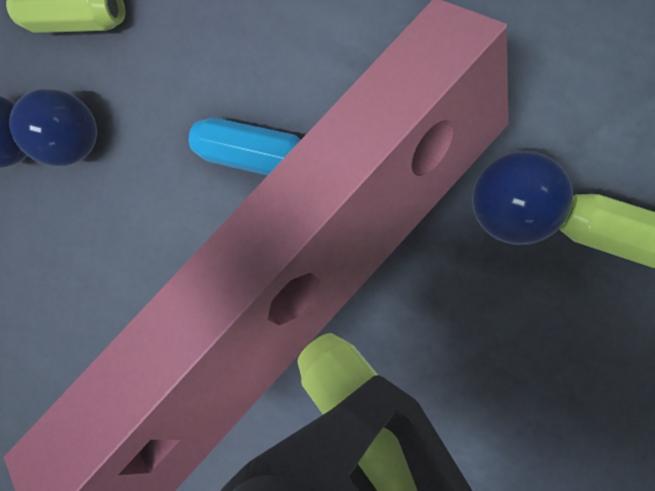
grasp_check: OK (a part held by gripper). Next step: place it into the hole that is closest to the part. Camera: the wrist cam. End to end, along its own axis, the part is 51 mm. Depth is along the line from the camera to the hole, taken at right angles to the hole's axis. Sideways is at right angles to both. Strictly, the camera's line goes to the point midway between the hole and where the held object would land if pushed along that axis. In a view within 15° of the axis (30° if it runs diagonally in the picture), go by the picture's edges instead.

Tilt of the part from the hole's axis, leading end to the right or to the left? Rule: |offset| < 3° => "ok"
Right

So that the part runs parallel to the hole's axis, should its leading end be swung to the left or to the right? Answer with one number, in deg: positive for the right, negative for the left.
-5.2

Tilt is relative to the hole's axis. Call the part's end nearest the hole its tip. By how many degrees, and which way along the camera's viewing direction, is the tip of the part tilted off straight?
2.8° toward the camera

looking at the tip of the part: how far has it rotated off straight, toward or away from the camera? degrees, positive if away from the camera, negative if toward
-2.8°

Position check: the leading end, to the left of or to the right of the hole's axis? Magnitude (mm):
Left, 5.6 mm

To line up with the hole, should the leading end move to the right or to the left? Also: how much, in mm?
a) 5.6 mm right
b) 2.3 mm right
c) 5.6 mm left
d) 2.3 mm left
a

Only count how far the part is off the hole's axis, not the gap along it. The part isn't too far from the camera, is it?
Yes, it is.

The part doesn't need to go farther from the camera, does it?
No, it doesn't.
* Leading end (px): (315, 348)
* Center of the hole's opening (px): (294, 299)
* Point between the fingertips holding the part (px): (372, 414)
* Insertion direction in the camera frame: [-0.65, -0.56, 0.52]
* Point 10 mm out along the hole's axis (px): (315, 320)
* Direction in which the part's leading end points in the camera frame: [-0.59, -0.64, 0.49]
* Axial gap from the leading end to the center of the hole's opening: 12.4 mm
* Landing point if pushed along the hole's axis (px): (290, 321)
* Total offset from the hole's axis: 10.2 mm
